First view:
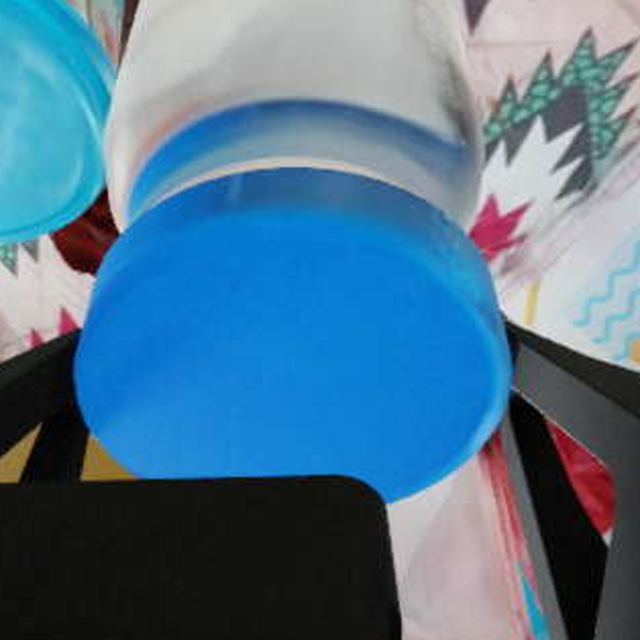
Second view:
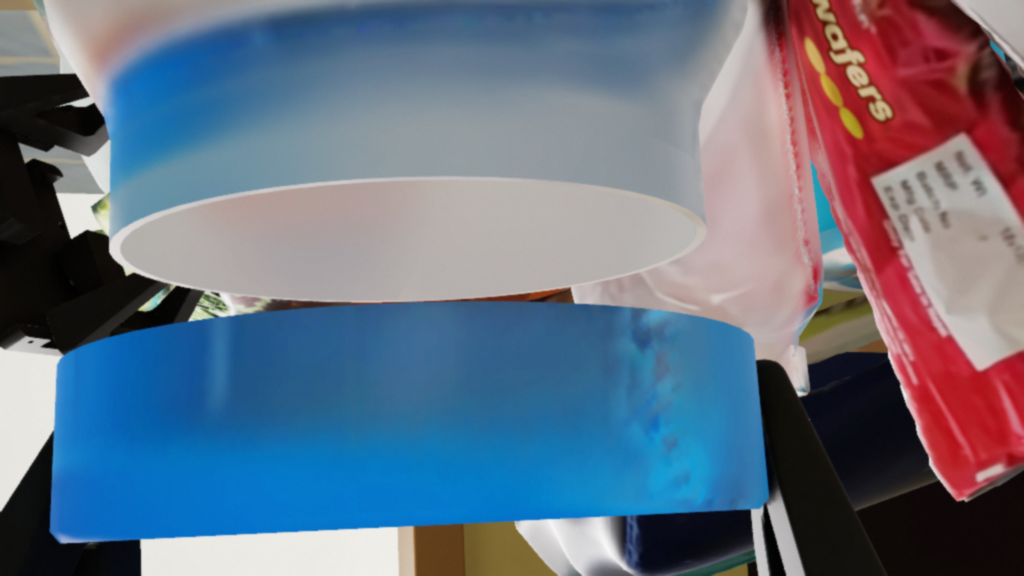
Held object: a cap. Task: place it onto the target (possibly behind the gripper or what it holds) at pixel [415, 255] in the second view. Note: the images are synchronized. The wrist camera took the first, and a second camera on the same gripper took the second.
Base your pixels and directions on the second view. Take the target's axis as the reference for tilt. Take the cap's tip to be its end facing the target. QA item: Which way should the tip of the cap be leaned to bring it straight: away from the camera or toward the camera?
The tip should be leaned 2° toward the camera.

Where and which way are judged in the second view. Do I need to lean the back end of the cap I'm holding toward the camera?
No.

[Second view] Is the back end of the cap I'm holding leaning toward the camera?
Yes.

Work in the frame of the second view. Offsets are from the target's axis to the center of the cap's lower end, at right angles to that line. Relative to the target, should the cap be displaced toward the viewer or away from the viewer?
Away from the viewer

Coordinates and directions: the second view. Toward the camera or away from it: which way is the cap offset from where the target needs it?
Toward
